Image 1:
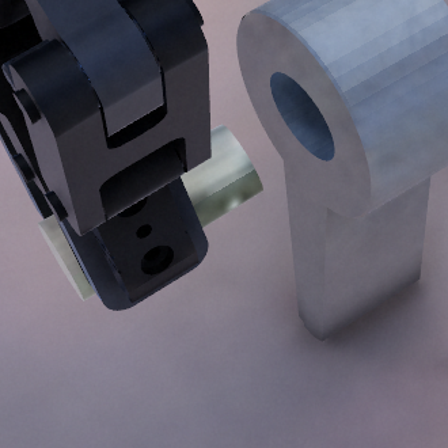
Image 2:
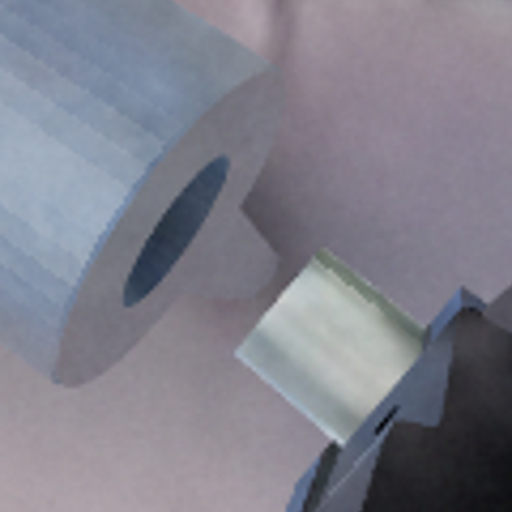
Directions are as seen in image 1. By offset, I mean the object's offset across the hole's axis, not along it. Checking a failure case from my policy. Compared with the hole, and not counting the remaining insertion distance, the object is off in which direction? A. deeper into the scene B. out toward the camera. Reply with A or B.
A
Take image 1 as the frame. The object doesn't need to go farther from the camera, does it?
No, it doesn't.
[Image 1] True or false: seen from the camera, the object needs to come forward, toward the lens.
True
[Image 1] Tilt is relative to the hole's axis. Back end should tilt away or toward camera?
toward
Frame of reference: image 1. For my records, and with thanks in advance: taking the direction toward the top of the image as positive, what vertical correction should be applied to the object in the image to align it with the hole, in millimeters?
+1.2 mm
